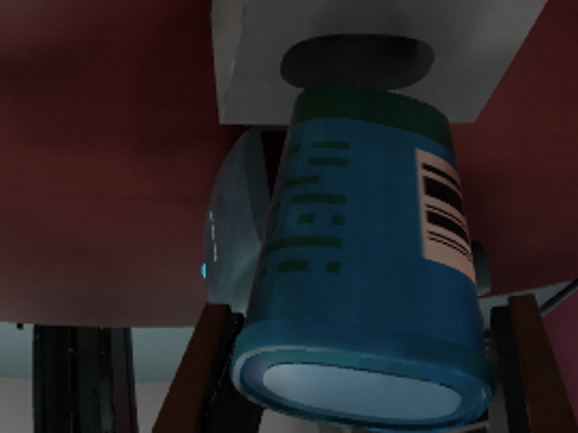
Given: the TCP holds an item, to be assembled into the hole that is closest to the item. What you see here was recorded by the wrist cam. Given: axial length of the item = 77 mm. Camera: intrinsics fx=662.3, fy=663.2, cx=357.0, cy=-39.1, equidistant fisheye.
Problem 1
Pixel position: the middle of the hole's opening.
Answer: (359, 64)

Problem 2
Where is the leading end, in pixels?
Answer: (371, 126)

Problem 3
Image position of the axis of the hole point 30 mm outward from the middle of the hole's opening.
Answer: (388, 164)

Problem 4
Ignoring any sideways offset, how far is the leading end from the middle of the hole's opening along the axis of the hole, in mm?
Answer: 14.9 mm

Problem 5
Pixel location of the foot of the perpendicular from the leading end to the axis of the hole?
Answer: (373, 112)

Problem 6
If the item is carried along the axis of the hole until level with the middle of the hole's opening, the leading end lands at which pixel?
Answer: (358, 79)

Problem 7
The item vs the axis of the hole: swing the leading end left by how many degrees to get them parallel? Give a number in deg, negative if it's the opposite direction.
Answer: 9

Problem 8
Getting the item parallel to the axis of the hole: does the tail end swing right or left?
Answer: Right

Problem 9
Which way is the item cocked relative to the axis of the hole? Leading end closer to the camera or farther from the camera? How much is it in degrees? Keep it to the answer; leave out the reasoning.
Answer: 25° farther

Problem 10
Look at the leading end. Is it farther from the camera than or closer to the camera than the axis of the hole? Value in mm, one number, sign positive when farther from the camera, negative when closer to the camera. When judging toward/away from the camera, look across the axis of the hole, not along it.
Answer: 5.8

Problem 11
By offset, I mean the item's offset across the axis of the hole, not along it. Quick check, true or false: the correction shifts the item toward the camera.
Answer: True
